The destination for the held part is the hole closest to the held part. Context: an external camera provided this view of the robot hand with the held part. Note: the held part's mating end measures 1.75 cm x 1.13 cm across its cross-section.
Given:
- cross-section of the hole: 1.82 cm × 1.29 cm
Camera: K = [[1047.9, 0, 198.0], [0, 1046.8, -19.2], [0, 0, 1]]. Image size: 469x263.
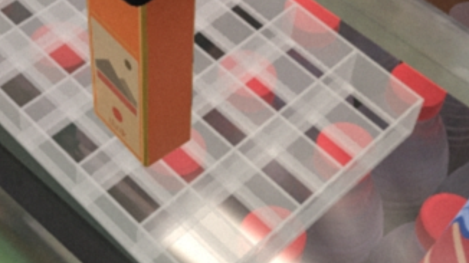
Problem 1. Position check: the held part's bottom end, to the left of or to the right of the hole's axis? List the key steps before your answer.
Lower end at [142, 126], hole at [133, 175]
Gap along the axis ≈ 20.1 mm
Pushed straight in, it lands at [139, 182]
Its miss has a component of 6.5 px right
Scale that way ≈ 4.77 px/mm
Offset = 6.5 / 4.77 = 1.4 mm
=> right

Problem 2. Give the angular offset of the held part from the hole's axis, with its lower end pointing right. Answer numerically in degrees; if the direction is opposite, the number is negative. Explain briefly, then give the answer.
Lower end at [142, 126]
30 mm back along its center line: [140, 20]
If it were straight, that would be at [146, 27]
The difference has a component of 7.1 px left
At about 5.73 px/mm, that's 7.1 / 5.73 = 1.2 mm
Its back end leans asin(1.2 / 30) = 2° that way, so its lower end points right
=> +2

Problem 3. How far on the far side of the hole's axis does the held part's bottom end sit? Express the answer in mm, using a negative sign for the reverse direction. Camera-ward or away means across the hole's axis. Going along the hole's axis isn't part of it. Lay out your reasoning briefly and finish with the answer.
Lower end at [142, 126], hole at [133, 175]
Gap along the axis ≈ 20.1 mm
Pushed straight in, it lands at [139, 182]
Its miss has a component of 6.6 px to the near side
Scale that way ≈ 4.1 px/mm
Offset = 6.6 / 4.1 = 1.6 mm
=> -1.6

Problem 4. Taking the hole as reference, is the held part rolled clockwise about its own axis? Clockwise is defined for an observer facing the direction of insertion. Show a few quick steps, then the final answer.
Across its lower end, its midline runs from [118, 141] to [164, 112]
Matched to the hole, that would run from [120, 143] to [162, 110]
So it's rolled about 6° clockwise
=> yes

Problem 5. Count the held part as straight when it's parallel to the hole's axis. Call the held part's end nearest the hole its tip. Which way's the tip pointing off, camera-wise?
Toward the camera.
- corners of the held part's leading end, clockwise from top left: [92, 112], [138, 85], [192, 140], [146, 170]
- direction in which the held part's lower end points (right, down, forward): [-0.03, 0.72, 0.70]
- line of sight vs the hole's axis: 32 degrees
